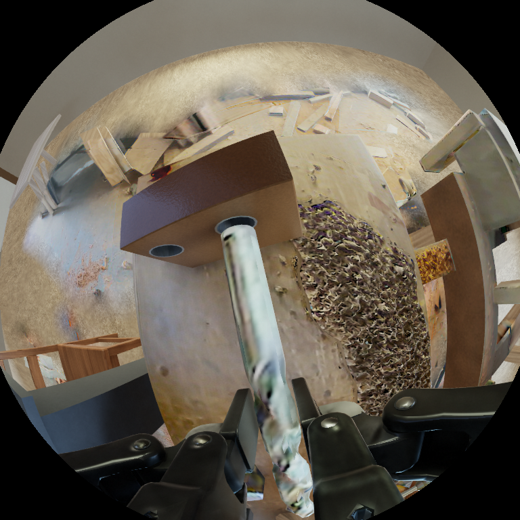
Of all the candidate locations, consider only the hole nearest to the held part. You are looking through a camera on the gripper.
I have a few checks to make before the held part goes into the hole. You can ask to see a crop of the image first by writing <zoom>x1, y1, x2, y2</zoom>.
<zoom>140, 180, 340, 380</zoom>
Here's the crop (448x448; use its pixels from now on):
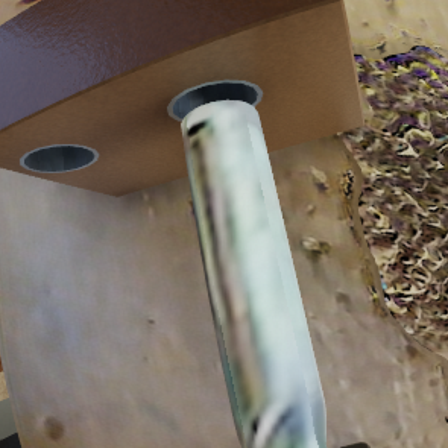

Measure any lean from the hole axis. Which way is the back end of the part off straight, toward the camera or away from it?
Toward the camera, by 8.4°.

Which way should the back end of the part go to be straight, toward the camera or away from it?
Away from the camera, by 8.4°.

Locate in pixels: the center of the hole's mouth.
(215, 103)

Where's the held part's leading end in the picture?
(219, 122)

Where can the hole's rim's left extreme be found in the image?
(172, 112)

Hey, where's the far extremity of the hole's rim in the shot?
(218, 119)

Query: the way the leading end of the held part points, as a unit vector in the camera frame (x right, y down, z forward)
[-0.21, -0.91, 0.36]

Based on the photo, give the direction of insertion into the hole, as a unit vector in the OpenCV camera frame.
[-0.21, -0.95, 0.22]

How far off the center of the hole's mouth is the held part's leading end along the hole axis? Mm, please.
4.9 mm

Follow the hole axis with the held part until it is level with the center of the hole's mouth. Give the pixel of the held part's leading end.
(216, 102)

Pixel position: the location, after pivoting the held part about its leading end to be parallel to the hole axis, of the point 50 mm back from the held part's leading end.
(265, 343)
